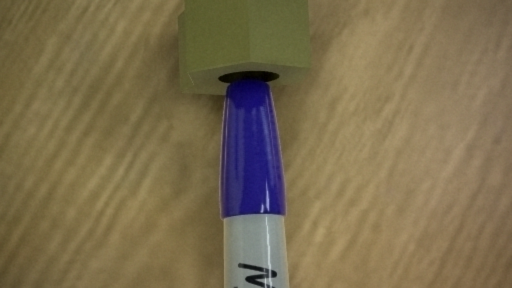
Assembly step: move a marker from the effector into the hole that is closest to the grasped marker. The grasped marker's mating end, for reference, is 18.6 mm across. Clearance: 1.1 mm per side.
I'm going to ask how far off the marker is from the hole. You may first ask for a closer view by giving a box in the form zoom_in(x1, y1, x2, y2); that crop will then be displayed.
zoom_in(110, 18, 380, 288)
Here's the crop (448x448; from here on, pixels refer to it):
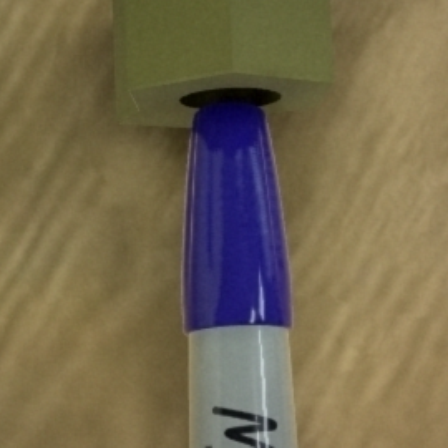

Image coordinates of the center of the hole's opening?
x=230, y=99

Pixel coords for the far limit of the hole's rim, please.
x=230, y=109

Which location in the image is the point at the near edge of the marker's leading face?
x=228, y=101

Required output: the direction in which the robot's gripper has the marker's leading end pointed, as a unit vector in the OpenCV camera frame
[-0.04, -0.96, 0.28]

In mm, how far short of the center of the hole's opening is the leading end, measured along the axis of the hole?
2.8 mm

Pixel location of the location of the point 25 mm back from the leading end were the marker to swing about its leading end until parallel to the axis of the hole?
x=235, y=237

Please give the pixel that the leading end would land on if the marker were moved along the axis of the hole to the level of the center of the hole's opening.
x=228, y=103

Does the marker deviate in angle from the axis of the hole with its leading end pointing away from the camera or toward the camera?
Away

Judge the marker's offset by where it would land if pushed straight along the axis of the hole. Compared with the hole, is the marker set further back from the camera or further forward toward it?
Further back

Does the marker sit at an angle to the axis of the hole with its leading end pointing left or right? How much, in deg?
0°
